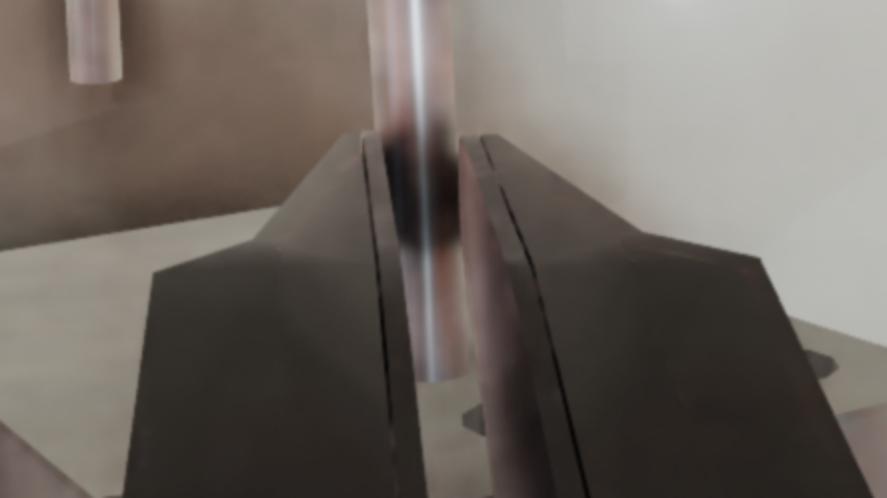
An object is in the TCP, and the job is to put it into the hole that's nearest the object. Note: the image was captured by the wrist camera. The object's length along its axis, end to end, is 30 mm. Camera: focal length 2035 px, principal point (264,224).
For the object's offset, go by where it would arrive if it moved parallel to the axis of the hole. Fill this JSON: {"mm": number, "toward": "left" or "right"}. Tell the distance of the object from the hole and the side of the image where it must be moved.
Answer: {"mm": 6.8, "toward": "right"}
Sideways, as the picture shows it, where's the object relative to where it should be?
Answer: Too far left
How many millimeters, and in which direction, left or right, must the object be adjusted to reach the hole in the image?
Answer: 6.8 mm, right
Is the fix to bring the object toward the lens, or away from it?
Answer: Away from the lens, 2.2 mm.
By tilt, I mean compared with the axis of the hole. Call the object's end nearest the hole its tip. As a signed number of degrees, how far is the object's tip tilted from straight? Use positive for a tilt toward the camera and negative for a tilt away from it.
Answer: +3°
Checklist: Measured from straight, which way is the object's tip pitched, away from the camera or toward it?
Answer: The tip is pitched 3° toward the camera.
